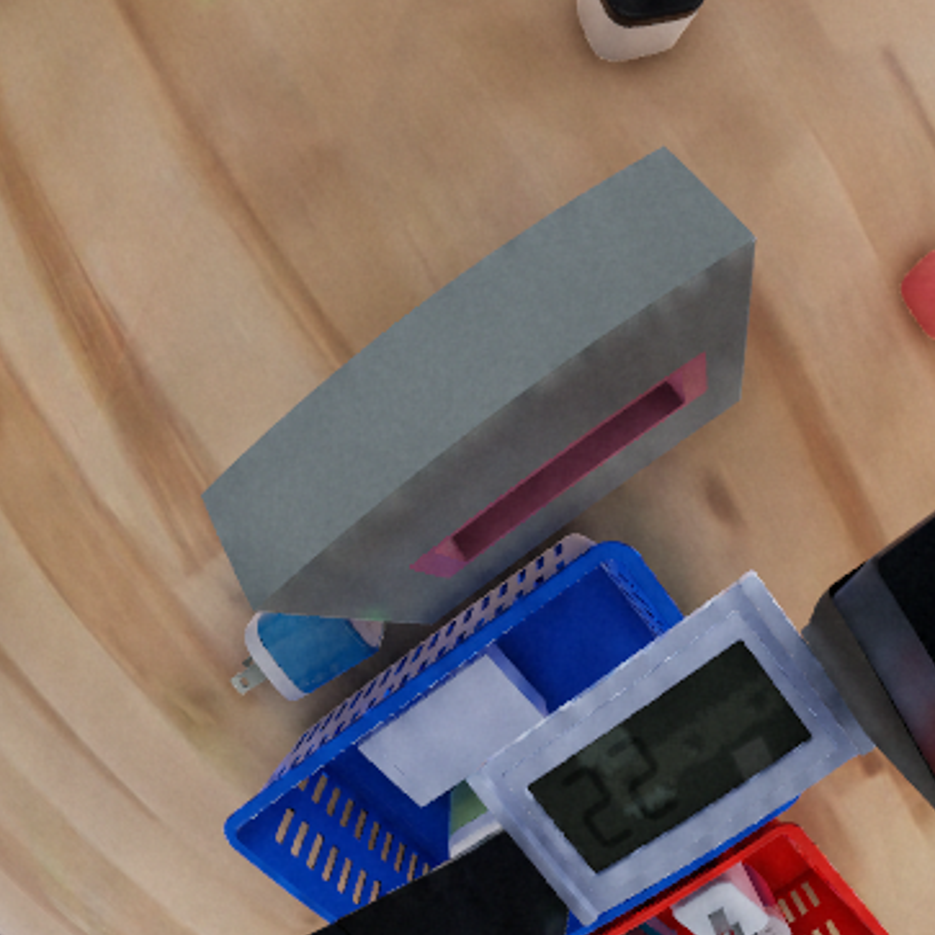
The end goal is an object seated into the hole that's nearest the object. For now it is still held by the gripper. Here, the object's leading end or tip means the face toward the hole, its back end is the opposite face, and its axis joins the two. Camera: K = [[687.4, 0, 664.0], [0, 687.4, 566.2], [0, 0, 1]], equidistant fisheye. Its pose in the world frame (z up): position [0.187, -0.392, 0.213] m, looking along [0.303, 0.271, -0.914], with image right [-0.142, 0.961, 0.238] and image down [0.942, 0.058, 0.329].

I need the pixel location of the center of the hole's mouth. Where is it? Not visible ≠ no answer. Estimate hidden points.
[565, 471]
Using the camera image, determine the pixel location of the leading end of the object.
[607, 675]
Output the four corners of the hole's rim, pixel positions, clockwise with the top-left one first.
[432, 551], [681, 370], [685, 402], [466, 562]
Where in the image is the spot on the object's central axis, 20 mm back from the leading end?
[679, 771]
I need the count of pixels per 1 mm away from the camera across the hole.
1.5
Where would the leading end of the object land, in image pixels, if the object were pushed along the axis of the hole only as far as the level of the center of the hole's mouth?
[470, 473]
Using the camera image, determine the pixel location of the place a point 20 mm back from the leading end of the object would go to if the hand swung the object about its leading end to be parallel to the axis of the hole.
[678, 774]
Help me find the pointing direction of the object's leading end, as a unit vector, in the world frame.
[-0.67, -0.61, -0.43]
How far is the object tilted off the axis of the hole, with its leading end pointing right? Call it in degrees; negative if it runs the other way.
-1
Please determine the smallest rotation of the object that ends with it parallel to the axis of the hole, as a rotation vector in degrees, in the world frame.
[4, -4, 0]
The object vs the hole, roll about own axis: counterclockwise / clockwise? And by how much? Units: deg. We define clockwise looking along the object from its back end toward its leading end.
Counterclockwise, 7°
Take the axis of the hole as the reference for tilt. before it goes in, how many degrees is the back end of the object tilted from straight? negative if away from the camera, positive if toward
-5°
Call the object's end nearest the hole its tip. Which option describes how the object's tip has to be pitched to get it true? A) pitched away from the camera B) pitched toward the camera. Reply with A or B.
A
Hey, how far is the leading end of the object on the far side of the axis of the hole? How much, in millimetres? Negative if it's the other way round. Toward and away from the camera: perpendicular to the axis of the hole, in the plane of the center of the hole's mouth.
-29.5
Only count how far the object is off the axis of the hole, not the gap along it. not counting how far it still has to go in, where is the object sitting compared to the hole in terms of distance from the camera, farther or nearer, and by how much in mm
nearer, 29.5 mm
